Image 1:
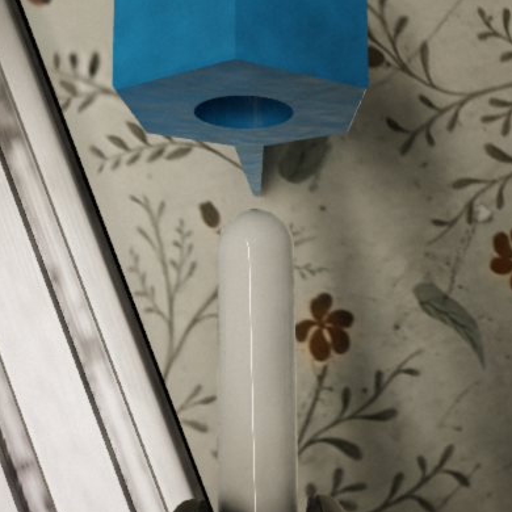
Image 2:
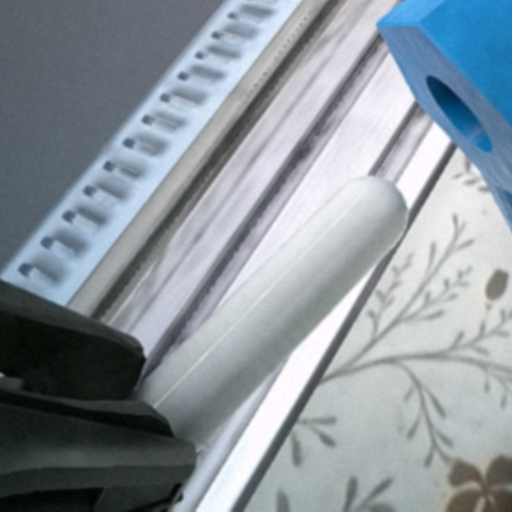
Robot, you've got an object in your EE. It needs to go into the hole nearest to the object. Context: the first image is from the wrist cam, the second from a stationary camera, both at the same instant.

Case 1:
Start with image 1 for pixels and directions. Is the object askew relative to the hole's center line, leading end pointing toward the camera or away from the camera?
Toward

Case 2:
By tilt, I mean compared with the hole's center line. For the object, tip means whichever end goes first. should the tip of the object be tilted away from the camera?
yes

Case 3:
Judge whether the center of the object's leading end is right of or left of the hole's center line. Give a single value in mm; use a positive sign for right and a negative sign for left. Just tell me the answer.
2.0

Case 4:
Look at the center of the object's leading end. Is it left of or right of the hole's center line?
Right

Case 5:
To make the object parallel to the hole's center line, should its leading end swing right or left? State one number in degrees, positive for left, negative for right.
0

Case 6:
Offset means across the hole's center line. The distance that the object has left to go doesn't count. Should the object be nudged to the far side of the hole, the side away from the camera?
No

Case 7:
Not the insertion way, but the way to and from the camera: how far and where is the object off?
1.7 mm too far from the camera
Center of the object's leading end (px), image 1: (255, 208)
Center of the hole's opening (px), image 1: (243, 113)
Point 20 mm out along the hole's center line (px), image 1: (243, 228)
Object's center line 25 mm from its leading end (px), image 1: (256, 351)
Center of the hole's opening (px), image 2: (458, 114)
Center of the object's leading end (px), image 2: (396, 186)
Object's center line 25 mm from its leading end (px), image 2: (291, 294)
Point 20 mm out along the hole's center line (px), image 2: (370, 188)
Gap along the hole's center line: 16.3 mm
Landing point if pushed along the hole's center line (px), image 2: (468, 125)
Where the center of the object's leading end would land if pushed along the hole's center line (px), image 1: (255, 116)

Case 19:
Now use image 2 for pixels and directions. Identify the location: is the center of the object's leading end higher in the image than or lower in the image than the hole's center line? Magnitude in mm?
Lower, 2.6 mm

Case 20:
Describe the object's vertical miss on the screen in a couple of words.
Too far down

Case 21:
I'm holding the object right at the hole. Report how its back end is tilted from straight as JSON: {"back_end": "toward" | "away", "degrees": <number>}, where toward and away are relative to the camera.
{"back_end": "away", "degrees": 6}

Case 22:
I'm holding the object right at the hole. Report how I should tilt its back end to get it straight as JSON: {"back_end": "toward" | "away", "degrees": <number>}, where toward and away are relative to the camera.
{"back_end": "toward", "degrees": 6}
